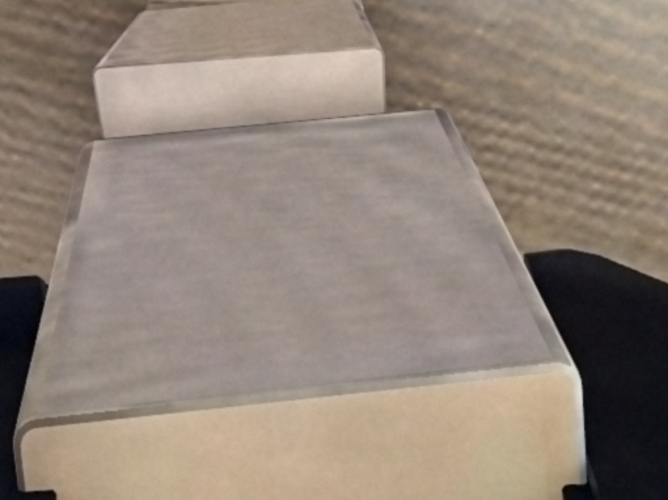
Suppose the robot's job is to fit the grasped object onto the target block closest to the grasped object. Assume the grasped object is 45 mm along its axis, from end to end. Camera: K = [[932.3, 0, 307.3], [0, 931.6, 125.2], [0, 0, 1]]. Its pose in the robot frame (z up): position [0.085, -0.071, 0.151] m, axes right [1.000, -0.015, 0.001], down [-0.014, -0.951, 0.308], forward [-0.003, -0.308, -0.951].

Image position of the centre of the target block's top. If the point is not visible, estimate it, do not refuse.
[250, 185]
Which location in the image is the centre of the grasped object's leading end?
[286, 268]
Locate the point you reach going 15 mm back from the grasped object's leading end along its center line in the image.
[289, 385]
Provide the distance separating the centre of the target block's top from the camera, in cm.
10.1 cm
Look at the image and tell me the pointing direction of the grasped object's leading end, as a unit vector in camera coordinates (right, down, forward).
[-0.04, -0.44, 0.90]
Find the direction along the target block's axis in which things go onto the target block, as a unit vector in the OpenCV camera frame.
[0.00, -0.31, 0.95]
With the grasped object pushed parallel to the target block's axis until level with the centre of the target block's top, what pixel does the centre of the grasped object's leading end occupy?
[290, 188]
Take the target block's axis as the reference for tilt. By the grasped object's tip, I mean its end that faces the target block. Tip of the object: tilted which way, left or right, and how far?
2.9° to the left
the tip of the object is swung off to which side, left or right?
left
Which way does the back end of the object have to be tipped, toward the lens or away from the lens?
Toward the lens
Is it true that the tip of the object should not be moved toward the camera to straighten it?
Yes
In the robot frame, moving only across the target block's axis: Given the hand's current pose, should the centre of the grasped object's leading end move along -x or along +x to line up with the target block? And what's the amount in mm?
4.3 mm -x
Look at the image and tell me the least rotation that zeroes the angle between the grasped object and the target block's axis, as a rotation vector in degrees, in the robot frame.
[-8, -2, 0]
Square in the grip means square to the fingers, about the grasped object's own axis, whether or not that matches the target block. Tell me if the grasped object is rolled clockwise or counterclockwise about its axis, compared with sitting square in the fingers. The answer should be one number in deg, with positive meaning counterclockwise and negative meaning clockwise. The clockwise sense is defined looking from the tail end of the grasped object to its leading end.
+2.5
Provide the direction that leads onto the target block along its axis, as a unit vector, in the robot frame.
[0.00, 0.00, -1.00]
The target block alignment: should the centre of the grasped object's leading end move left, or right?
Left
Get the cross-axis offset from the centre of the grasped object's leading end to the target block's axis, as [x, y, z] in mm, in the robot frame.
[-4.3, 0.4, 0.0]
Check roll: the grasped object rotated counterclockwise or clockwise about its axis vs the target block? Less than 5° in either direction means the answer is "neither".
neither
